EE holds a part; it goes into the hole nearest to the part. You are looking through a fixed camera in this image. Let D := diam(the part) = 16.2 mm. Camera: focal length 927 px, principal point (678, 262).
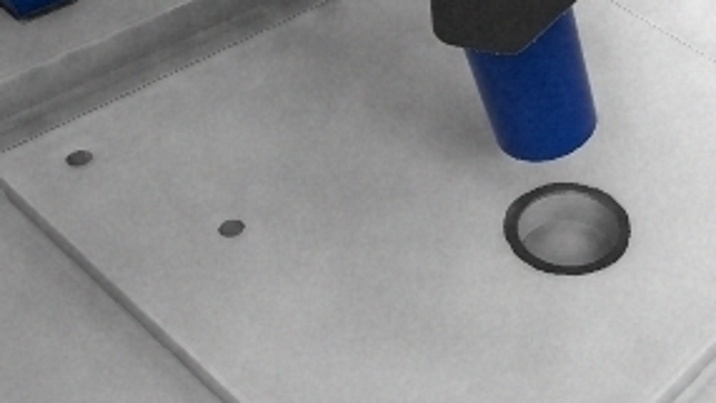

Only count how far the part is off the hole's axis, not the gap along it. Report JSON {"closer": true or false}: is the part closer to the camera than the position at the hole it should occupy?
{"closer": false}
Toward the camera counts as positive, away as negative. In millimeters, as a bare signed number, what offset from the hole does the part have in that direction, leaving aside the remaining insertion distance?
-4.1
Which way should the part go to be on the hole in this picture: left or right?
right
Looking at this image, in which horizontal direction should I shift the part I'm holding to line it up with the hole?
To the right.
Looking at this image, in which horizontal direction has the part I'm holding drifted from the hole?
To the left.
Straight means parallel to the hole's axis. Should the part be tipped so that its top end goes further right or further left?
right
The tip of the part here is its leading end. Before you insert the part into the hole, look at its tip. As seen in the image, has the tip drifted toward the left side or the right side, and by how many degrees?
The right side, 12.7 degrees
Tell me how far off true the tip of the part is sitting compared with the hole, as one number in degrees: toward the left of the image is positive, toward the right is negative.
-12.7°
